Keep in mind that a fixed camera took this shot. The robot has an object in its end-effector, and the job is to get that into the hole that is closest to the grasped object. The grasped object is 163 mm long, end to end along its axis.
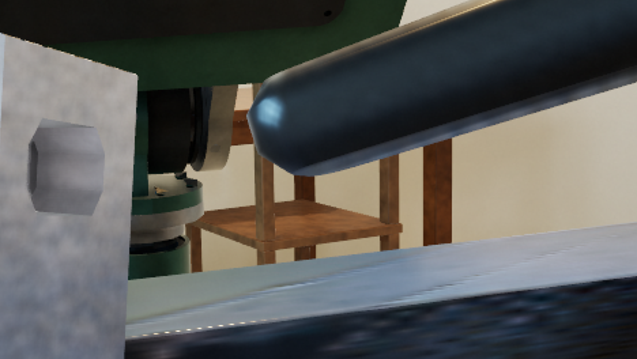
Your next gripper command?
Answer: Tilt the object's rear end 20° toward the bottom of the picture, pivoting on its leading end. Shift the object 4.3 mm toward the bottom of the picture and 3.5 mm toward the viewer. Then push it straight in.
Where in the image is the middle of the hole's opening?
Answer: (68, 169)
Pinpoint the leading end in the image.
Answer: (265, 139)
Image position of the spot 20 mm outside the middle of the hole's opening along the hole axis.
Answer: (217, 175)
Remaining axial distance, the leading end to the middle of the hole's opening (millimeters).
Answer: 24.2 mm
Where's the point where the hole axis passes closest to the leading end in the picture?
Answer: (253, 176)
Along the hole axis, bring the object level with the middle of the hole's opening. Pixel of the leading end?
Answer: (82, 137)
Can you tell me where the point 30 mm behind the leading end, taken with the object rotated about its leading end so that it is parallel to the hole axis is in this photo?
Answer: (590, 142)
